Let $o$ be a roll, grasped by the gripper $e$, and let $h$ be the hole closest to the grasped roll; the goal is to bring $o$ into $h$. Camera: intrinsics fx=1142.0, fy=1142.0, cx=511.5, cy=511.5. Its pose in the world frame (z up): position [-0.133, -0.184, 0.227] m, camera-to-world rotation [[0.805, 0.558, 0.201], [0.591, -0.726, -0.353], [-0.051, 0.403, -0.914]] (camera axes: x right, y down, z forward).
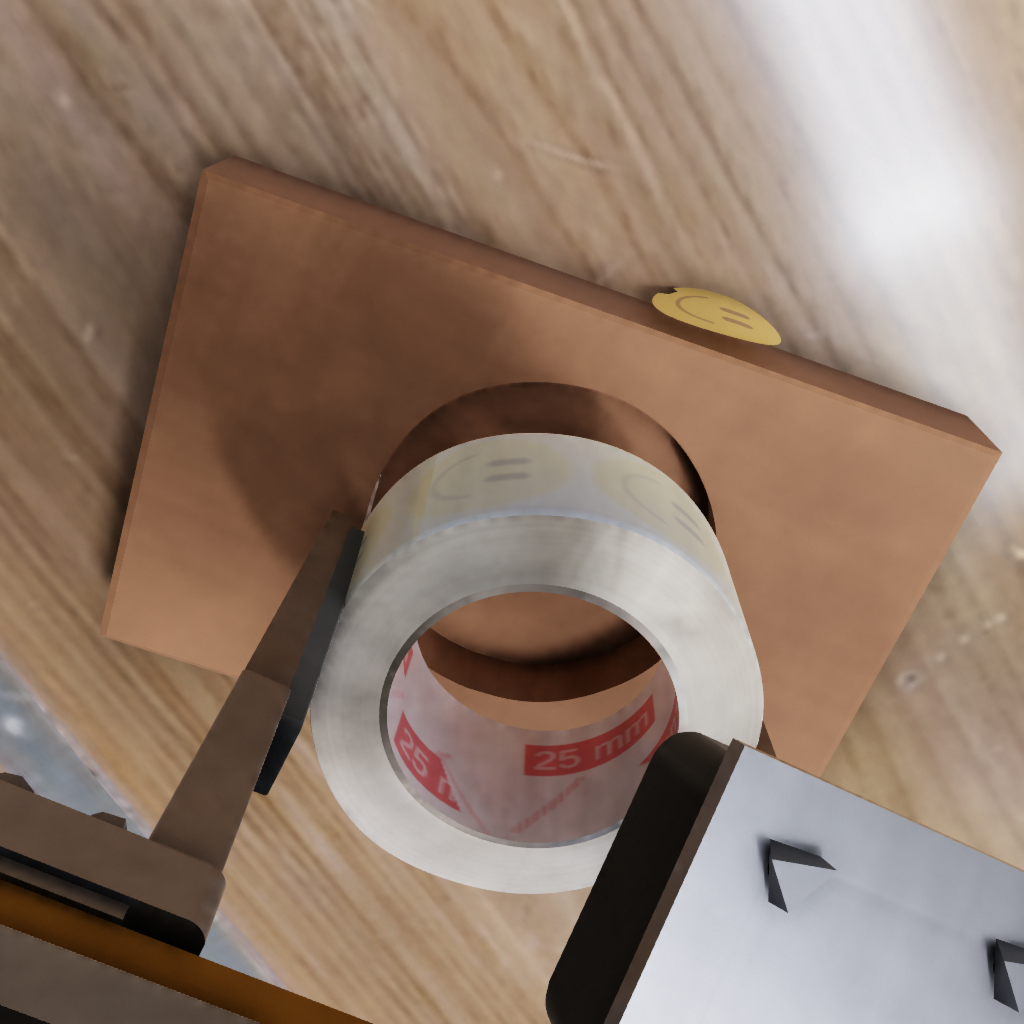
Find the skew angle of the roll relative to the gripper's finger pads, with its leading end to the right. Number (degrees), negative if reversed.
0

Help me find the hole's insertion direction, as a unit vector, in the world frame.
[0.00, 0.00, -1.00]

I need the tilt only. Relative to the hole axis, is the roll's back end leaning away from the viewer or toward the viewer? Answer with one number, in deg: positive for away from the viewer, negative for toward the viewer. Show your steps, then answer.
If it were straight, the roll would be seen about 29° from end-on
It's seen about 31° from end-on
Its back end leans 31 - 29 = 2° away from the viewer, so its leading end points toward the viewer
Answer: +2

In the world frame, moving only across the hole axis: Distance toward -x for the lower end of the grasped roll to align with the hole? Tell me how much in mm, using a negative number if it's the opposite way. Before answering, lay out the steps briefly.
Move to the right ≈ -0.4 mm, along [0.84, 0.55, 0.00]
Move away from the viewer ≈ 5.2 mm, along [0.55, -0.84, 0.00]
x: -0.4 × 0.84 + 5.2 × 0.55 = 2.5 mm
Answer: -2.5

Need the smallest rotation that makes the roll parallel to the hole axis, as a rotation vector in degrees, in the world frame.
[-1, -1, 0]

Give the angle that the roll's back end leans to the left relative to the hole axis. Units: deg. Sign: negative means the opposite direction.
-1

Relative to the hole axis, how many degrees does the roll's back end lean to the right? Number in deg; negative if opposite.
+1

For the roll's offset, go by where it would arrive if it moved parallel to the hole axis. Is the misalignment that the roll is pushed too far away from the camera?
No

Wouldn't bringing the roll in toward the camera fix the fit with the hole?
No

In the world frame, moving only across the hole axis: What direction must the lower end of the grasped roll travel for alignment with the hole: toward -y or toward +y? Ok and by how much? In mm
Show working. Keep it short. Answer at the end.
Move to the right ≈ -0.4 mm, along [0.84, 0.55, 0.00]
Move away from the viewer ≈ 5.2 mm, along [0.55, -0.84, 0.00]
y: -0.4 × 0.55 + 5.2 × -0.84 = -4.6 mm
Answer: -y, 4.6 mm

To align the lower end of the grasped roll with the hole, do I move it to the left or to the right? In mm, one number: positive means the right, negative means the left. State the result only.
-0.4

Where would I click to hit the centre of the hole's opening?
(535, 551)

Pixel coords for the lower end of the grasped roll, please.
(533, 615)

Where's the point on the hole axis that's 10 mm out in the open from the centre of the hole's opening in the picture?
(533, 573)

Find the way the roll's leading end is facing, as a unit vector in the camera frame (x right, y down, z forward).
[0.04, -0.43, 0.90]

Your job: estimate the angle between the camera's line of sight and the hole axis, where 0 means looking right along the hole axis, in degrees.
26°

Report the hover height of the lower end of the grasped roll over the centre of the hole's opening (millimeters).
35.5 mm

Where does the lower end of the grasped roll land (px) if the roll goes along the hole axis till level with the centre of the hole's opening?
(539, 527)

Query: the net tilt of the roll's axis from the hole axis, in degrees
2°
